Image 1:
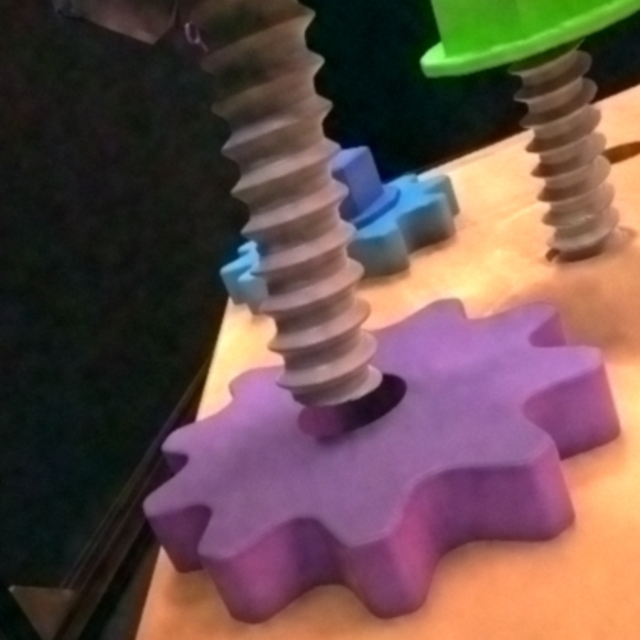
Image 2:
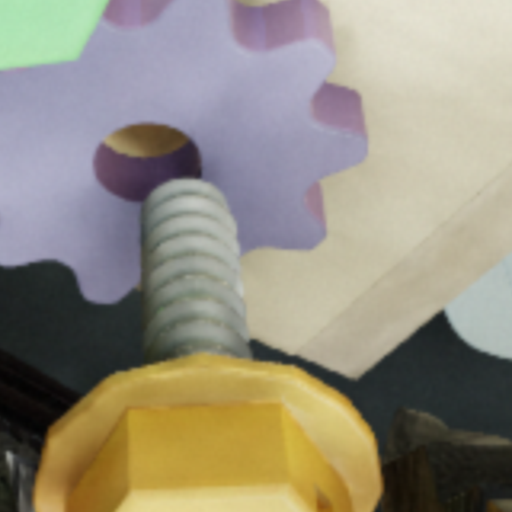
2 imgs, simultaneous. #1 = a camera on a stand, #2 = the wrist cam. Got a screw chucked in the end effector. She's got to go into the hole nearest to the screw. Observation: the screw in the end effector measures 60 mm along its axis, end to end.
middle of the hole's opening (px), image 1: (350, 402)
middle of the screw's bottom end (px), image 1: (333, 388)
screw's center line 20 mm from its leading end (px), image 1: (294, 203)
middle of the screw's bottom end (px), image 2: (184, 212)
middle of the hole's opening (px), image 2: (147, 164)
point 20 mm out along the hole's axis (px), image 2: (148, 283)
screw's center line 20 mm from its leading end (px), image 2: (190, 312)
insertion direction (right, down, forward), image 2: [0.03, -0.77, 0.64]
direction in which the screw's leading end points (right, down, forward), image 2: [0.03, -0.64, 0.77]
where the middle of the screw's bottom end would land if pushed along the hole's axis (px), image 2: (182, 184)
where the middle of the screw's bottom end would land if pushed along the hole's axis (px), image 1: (349, 426)
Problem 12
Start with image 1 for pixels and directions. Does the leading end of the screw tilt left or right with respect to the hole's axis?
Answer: left
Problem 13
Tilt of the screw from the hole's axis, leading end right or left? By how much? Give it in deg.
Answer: 10° left
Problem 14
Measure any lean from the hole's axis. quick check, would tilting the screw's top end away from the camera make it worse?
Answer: yes
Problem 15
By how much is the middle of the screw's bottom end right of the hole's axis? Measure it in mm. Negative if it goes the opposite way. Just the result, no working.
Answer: -1.1
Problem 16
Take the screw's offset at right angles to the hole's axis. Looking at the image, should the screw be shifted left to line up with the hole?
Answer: No
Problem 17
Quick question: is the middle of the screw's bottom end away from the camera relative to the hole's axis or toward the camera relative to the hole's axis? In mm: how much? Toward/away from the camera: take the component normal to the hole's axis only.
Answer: 5.6 mm toward
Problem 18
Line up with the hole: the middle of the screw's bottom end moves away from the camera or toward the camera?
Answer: away
